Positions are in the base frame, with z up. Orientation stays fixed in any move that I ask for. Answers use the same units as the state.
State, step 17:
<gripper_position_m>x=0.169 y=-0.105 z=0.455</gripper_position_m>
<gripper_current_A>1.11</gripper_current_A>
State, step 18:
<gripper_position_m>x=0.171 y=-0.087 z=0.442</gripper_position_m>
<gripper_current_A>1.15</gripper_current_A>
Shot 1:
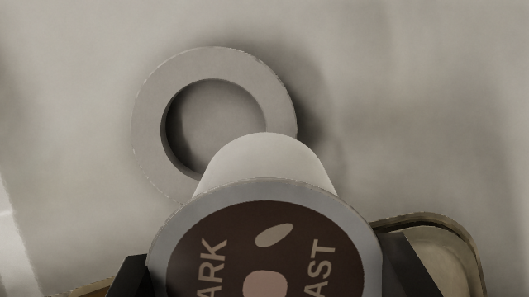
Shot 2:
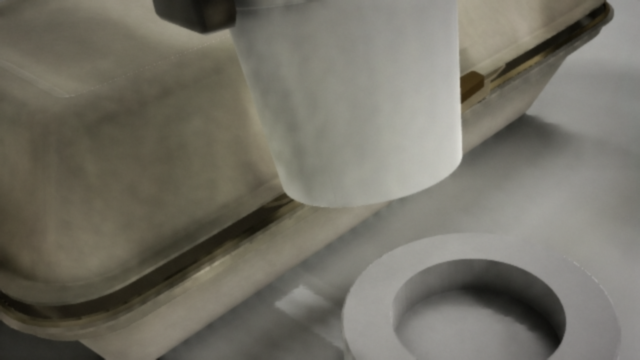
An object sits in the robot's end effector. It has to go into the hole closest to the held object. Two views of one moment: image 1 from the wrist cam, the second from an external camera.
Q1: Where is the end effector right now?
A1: x=0.171 y=-0.087 z=0.442
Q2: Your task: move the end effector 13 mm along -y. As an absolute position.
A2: x=0.171 y=-0.100 z=0.442
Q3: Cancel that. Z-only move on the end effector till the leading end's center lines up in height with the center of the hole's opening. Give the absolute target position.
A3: x=0.171 y=-0.087 z=0.400
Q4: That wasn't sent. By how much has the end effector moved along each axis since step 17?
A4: x=0.002 y=0.018 z=-0.013
